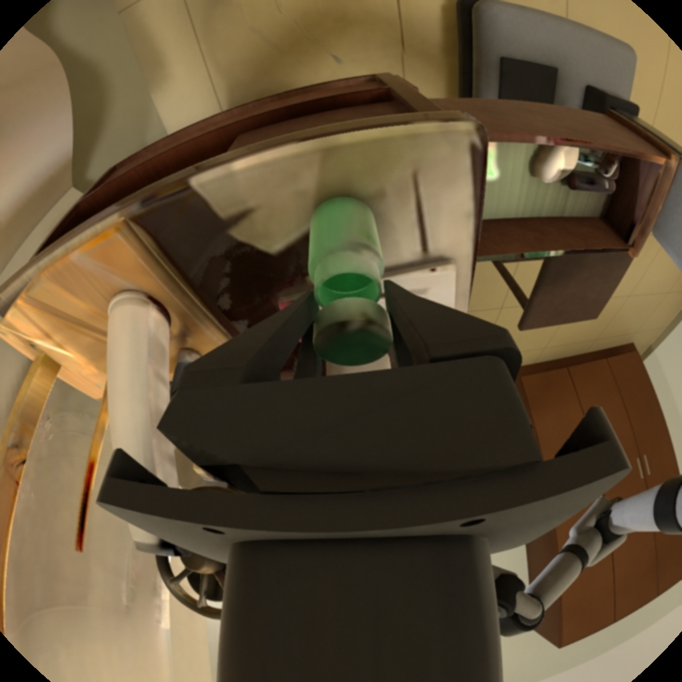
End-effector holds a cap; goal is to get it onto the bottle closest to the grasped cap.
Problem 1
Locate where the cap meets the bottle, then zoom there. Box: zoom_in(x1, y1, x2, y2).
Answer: zoom_in(260, 240, 410, 390)
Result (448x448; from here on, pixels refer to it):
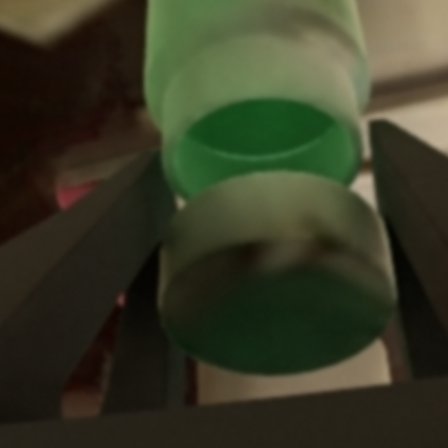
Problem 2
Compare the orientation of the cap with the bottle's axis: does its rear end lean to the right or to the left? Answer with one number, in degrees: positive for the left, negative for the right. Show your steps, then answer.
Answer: Leading end at (274, 248)
10 mm back along its center line: (278, 309)
If it were straight, that would be at (279, 311)
The difference has a component of 1.1 px to the left
At about 8.03 px/mm, that's 1.1 / 8.03 = 0.1 mm
Its rear end leans asin(0.1 / 10) = 1° that way, so its leading end points to the right
Answer: 1
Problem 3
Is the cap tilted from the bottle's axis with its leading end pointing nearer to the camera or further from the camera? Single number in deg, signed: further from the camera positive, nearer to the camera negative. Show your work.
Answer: If it were straight, the cap would be seen about 53° from end-on
It's seen about 50° from end-on
Its rear end leans 53 - 50 = 3° nearer to the camera, so its leading end points further from the camera
Answer: 3
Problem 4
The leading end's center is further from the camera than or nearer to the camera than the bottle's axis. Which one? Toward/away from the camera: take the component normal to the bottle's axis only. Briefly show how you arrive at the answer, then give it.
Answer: Leading end at (274, 248), bottle at (263, 165)
Gap along the axis ≈ 3.4 mm
Pushed straight on, it lands at (272, 227)
Its miss has a component of 63.1 px further from the camera
Scale that way ≈ 5.05 px/mm
Offset = 63.1 / 5.05 = 12.5 mm
Answer: further
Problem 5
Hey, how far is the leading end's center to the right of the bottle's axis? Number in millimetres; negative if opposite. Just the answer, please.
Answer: 0.5
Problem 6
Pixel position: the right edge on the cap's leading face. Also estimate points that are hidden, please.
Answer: (386, 241)
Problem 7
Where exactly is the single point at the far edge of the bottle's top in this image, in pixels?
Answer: (268, 228)
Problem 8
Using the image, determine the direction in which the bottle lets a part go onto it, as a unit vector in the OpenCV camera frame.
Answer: [-0.04, -0.83, 0.56]
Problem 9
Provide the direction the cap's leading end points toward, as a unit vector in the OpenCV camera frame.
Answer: [-0.02, -0.80, 0.60]
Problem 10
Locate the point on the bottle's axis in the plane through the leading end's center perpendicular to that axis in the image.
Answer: (265, 185)
